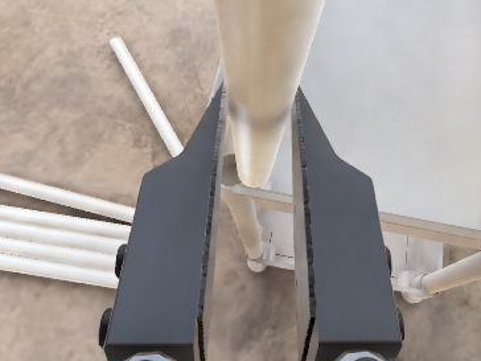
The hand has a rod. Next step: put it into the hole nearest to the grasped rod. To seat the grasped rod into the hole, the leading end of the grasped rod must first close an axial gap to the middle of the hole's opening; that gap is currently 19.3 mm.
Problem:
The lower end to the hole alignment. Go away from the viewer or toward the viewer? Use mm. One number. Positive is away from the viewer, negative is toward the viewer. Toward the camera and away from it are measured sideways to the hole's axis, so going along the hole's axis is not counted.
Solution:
8.2

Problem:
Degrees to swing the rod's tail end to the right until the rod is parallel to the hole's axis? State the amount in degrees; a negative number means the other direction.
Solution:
-1

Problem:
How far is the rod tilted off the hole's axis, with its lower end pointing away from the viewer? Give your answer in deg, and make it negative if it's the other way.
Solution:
9

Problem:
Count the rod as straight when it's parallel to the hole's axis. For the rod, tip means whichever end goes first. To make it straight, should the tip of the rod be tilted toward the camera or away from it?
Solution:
The tip should be tilted 9° toward the camera.
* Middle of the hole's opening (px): [231, 170]
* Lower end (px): [254, 170]
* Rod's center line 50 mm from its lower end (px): [255, 151]
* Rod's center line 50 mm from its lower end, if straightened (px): [247, 130]
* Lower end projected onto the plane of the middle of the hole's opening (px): [256, 181]
